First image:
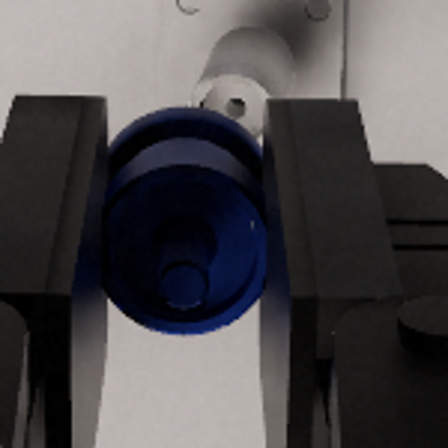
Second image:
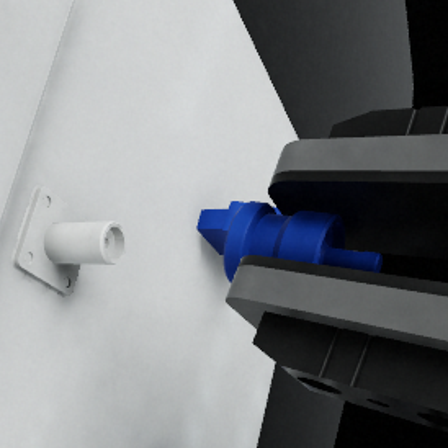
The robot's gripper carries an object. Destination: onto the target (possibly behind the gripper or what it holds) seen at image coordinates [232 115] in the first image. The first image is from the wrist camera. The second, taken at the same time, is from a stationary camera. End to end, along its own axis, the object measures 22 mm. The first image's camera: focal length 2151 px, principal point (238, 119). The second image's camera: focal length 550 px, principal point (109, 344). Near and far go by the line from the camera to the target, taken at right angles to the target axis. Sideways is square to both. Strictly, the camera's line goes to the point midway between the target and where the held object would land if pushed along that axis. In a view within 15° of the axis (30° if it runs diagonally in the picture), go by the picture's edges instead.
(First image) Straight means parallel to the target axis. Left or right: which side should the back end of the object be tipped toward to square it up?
Left

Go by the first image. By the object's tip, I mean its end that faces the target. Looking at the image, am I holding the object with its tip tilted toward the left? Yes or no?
Yes

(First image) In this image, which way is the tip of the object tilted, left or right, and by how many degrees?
Left, 6 degrees

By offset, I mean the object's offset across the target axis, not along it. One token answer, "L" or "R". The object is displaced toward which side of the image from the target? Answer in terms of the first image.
L

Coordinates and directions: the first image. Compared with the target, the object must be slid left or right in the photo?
Right

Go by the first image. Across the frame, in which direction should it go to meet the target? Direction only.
right

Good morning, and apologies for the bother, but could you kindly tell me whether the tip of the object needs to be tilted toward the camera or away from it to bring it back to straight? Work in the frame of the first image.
Toward

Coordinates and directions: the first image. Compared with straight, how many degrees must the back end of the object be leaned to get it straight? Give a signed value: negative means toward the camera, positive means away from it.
+5°

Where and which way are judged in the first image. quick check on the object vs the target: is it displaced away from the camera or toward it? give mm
toward the camera, 1.6 mm

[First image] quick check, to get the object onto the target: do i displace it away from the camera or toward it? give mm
away from the camera, 1.6 mm
